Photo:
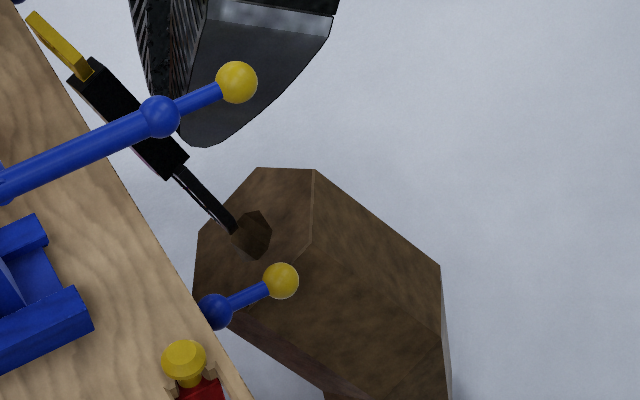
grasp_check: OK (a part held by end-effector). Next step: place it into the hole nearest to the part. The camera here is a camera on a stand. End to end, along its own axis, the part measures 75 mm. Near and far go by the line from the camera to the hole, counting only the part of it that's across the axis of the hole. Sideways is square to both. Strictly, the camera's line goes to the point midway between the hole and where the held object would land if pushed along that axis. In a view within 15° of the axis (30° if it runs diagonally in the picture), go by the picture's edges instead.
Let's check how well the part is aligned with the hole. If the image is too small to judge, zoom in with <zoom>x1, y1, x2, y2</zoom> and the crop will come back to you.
<zoom>40, 90, 300, 350</zoom>
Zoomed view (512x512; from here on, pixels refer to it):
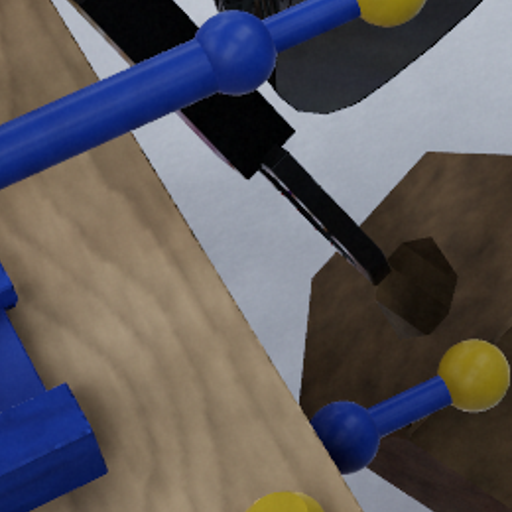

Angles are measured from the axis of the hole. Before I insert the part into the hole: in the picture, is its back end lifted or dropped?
Lifted

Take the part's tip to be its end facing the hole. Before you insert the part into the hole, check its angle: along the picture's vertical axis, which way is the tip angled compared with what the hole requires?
Down

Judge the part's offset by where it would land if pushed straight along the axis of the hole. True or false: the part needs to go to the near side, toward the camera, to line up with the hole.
True

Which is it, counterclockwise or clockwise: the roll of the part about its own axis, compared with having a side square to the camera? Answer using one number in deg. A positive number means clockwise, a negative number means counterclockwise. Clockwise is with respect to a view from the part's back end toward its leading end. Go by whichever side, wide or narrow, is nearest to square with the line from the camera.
-4

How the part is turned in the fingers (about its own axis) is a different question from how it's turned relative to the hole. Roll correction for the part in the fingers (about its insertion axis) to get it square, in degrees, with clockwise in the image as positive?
11°

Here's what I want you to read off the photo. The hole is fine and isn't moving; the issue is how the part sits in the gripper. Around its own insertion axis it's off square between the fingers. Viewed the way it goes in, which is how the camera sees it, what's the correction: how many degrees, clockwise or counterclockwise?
11 degrees clockwise

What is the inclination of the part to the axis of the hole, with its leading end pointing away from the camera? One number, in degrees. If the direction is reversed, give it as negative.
1

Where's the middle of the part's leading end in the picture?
(383, 277)

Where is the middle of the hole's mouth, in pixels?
(415, 287)

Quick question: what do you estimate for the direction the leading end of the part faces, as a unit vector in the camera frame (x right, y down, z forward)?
[0.55, 0.62, 0.57]

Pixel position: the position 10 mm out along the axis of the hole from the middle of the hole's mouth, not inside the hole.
(358, 246)

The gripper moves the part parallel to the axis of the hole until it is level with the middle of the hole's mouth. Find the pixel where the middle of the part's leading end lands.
(402, 290)
